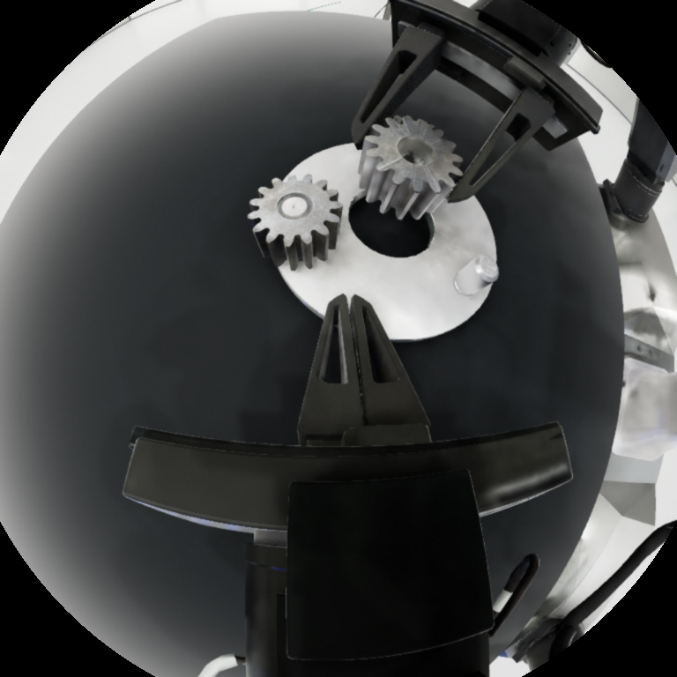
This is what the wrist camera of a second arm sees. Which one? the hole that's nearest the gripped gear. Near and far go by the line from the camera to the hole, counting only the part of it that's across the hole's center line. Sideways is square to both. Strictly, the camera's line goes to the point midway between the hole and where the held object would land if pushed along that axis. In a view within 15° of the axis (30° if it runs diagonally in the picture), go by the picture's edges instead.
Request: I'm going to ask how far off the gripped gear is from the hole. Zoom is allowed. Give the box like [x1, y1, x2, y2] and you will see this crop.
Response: [260, 90, 490, 320]
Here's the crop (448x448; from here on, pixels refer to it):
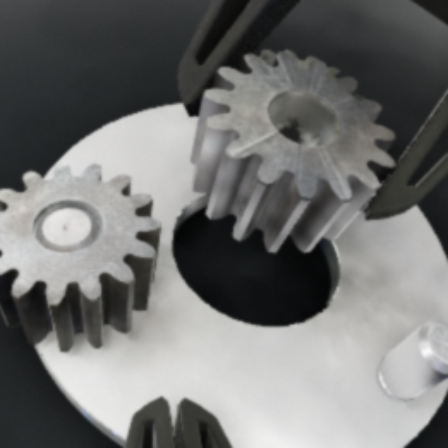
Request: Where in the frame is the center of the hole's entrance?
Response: x=259, y=250
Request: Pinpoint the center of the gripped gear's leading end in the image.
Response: x=273, y=179
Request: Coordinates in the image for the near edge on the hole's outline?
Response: x=231, y=317
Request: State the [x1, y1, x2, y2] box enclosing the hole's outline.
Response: [171, 186, 339, 326]
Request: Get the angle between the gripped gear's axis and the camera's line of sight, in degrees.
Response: 36.1
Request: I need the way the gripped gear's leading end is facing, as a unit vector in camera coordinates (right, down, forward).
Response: [-0.04, -0.02, 1.00]
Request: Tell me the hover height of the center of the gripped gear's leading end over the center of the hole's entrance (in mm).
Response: 26
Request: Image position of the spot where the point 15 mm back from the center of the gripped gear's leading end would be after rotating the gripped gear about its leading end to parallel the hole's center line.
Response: x=290, y=138
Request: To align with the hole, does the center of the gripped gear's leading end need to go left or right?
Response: Right
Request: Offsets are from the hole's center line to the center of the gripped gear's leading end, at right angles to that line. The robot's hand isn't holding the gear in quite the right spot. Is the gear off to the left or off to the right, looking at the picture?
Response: It's off to the left.
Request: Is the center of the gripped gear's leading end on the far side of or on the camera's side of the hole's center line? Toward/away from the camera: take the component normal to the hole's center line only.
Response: Far side
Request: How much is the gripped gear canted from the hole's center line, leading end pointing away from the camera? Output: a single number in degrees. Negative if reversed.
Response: 10.5
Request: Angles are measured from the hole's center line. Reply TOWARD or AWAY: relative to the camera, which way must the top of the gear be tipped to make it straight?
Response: AWAY
